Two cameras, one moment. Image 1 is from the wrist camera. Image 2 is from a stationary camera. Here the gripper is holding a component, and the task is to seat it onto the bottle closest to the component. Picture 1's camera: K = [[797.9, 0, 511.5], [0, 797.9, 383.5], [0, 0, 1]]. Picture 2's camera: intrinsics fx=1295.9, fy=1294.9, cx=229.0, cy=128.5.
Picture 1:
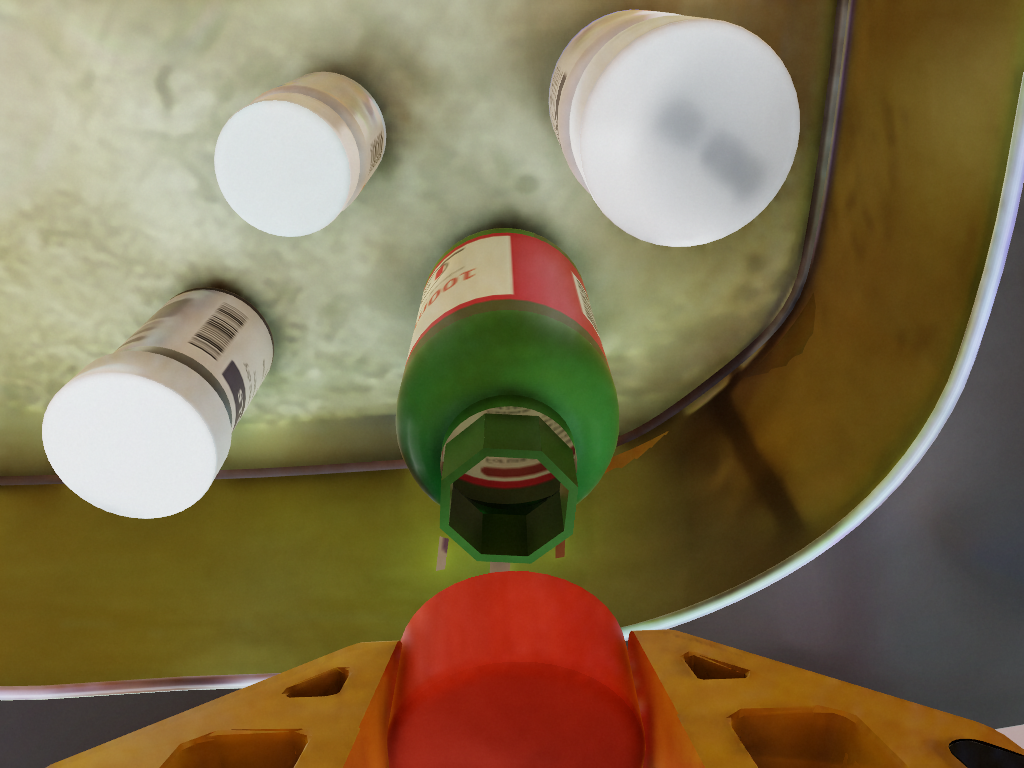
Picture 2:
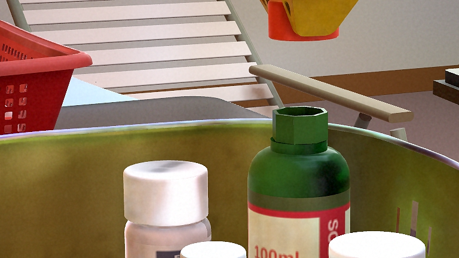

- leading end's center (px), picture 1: (512, 659)
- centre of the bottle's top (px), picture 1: (507, 508)
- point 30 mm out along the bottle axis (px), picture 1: (510, 655)
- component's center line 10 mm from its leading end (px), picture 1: (514, 727)
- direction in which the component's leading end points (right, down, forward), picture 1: [-0.02, -0.43, 0.90]
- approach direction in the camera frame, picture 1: [-0.02, -0.44, 0.90]
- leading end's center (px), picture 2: (303, 36)
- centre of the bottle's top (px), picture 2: (300, 111)
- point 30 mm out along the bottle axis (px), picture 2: (300, 35)
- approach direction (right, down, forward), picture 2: [0.01, 0.98, 0.20]
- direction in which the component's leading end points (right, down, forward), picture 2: [0.02, 0.98, 0.19]
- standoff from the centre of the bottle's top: 29.2 mm
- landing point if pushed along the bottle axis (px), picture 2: (303, 110)
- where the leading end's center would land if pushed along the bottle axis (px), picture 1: (509, 516)

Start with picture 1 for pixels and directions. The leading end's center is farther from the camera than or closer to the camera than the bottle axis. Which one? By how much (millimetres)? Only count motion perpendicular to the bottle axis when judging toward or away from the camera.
1.5 mm farther

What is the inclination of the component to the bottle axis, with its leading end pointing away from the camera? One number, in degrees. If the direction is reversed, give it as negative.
+1

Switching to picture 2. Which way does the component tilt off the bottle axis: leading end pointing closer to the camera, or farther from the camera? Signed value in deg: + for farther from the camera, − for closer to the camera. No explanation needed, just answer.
0
